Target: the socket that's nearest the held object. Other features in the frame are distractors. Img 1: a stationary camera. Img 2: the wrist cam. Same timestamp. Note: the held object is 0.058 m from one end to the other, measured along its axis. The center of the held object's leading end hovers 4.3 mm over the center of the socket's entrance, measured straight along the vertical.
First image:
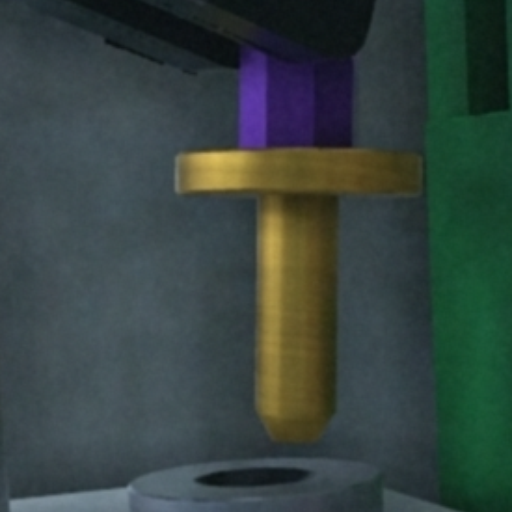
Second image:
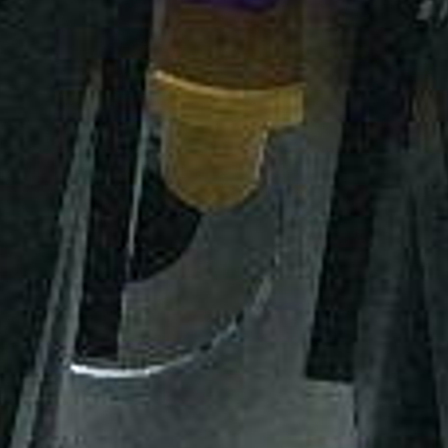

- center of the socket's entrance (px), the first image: [254, 477]
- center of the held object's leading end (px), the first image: [295, 440]
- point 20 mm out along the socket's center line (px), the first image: [243, 281]
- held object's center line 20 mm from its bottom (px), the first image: [298, 236]
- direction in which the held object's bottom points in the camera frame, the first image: [-0.01, 1.00, 0.10]
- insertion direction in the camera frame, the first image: [0.06, 0.99, 0.13]
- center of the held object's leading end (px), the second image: [207, 184]
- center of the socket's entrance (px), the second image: [124, 204]
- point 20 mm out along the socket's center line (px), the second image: [129, 60]
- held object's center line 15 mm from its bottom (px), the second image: [222, 63]
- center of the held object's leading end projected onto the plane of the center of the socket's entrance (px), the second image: [205, 212]
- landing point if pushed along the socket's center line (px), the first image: [297, 482]
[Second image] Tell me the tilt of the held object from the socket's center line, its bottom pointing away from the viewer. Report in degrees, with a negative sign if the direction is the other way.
-4
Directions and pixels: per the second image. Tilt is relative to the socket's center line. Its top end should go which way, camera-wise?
Toward the camera.
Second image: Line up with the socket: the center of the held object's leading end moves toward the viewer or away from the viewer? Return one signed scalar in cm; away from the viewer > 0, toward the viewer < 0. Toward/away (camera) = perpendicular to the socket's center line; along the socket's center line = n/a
0.03
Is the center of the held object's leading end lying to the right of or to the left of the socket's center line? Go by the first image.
right
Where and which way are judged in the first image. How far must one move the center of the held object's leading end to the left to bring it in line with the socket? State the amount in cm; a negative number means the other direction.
0.43
